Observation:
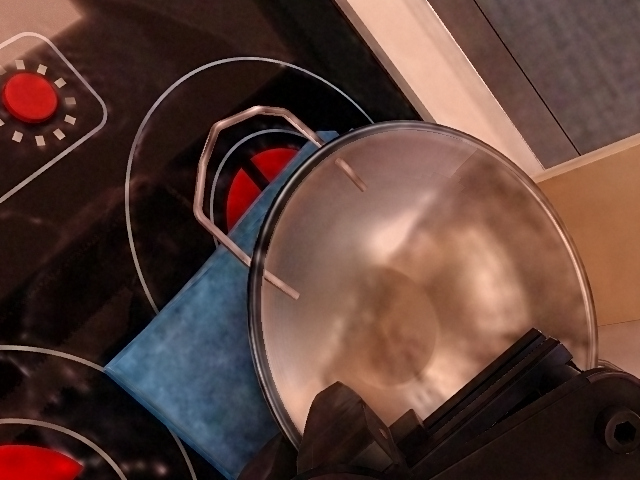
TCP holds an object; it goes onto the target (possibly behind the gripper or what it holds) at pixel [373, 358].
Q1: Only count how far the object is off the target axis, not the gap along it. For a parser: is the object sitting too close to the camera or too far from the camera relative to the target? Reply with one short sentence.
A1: It is too close to the camera.
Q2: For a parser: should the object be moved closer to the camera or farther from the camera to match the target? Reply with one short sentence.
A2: It should be moved farther from the camera.
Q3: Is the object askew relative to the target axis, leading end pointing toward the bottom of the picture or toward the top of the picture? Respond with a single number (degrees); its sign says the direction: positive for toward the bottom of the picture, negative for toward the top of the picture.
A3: 0
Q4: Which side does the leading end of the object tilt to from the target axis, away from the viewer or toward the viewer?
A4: Away
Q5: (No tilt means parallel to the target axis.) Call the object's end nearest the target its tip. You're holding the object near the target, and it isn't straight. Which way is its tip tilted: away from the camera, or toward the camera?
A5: away
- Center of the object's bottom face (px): (386, 325)
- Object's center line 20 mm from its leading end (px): (425, 316)
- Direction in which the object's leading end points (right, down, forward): [-0.41, 0.23, 0.88]
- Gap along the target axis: 9.7 mm
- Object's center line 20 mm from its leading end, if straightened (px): (438, 313)
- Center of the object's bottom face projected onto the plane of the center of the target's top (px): (363, 331)
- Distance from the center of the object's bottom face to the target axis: 8.3 mm
